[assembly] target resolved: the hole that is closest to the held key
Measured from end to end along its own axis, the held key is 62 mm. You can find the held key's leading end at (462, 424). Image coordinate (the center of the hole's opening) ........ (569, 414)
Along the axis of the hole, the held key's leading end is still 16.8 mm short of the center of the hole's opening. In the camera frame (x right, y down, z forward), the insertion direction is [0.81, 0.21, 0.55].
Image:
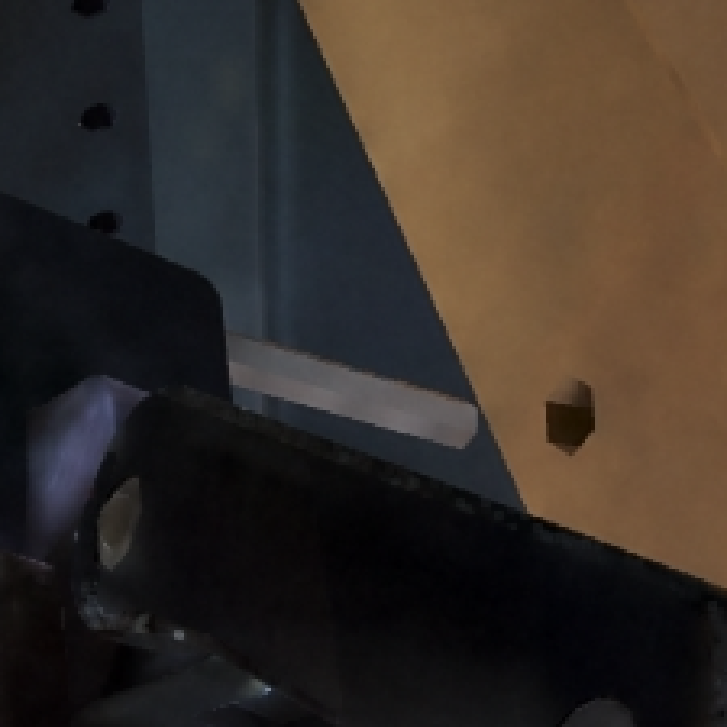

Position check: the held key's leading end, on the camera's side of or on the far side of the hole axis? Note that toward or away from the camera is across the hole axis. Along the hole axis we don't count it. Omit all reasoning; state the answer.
camera's side
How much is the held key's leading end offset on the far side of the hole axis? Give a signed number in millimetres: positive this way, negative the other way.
-6.3
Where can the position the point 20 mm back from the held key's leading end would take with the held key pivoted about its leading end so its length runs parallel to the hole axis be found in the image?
(270, 393)
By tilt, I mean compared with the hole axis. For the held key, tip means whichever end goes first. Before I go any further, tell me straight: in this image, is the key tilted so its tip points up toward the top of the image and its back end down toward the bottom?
No
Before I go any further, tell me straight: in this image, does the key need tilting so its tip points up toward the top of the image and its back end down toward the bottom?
Yes
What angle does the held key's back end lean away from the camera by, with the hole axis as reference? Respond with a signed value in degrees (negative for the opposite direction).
-1
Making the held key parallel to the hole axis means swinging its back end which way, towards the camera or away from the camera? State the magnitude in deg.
away, 1°
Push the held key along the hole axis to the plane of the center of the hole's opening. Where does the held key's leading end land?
(610, 449)
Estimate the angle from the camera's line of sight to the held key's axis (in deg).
52°
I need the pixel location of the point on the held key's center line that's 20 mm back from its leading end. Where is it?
(277, 370)
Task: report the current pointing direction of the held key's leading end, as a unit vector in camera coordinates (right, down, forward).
[0.78, 0.31, 0.54]
